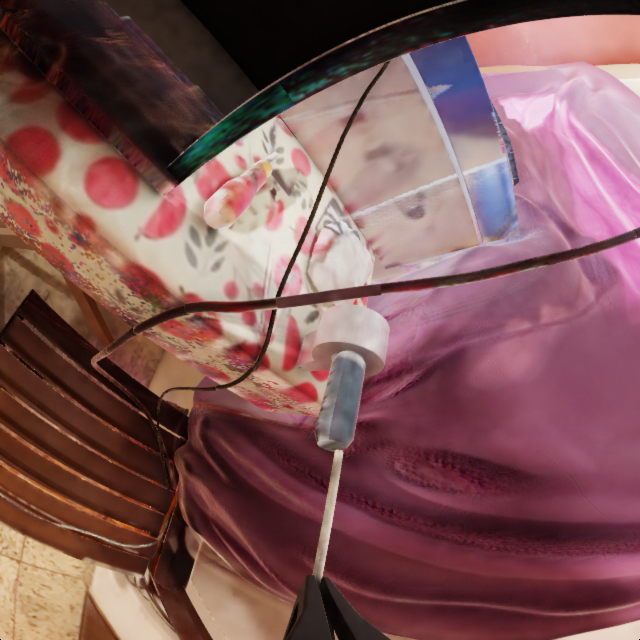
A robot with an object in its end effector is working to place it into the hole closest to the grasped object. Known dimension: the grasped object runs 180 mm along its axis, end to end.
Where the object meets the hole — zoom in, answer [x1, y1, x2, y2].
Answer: [300, 300, 470, 470]
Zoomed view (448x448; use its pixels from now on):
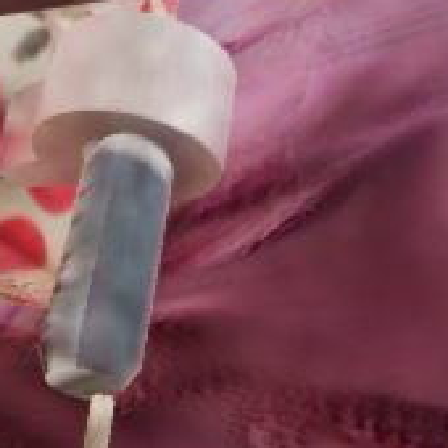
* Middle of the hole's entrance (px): [124, 161]
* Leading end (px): [132, 154]
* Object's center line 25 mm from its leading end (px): [117, 236]
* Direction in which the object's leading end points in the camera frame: [0.19, -0.68, 0.71]
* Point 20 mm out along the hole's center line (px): [108, 230]
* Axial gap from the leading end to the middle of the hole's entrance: 3 mm
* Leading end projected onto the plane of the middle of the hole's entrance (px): [134, 144]
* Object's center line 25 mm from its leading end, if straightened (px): [111, 245]
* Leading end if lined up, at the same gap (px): [122, 171]
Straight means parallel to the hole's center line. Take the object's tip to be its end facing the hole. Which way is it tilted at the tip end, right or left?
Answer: left
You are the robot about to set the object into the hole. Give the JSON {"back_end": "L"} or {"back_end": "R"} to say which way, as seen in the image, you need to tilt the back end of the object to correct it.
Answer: {"back_end": "L"}
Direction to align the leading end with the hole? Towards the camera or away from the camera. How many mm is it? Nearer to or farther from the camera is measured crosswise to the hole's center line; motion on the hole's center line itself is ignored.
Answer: 11 mm away
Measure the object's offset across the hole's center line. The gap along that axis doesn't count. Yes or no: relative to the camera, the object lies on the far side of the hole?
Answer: No
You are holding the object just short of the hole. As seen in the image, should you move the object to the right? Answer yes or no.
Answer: No
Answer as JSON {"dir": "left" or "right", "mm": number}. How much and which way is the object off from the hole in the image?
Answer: {"dir": "right", "mm": 1}
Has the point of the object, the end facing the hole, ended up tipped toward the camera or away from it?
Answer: Away from it
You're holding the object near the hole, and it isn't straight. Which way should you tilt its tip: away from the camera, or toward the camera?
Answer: toward
